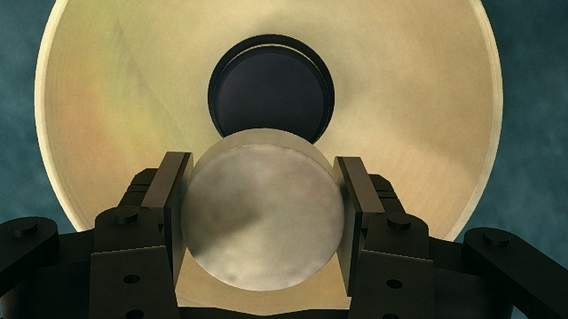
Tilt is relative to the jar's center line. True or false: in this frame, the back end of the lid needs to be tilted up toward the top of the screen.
True
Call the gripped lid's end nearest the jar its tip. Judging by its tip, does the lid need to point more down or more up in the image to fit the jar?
down
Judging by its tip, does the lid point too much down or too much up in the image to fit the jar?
up
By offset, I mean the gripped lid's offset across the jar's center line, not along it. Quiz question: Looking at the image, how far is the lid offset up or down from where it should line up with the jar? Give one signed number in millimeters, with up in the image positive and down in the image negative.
-21 mm
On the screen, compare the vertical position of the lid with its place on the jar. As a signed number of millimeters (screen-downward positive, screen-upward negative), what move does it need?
-21 mm
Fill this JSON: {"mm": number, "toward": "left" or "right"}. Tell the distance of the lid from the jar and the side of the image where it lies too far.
{"mm": 2, "toward": "left"}
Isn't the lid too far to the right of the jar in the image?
No
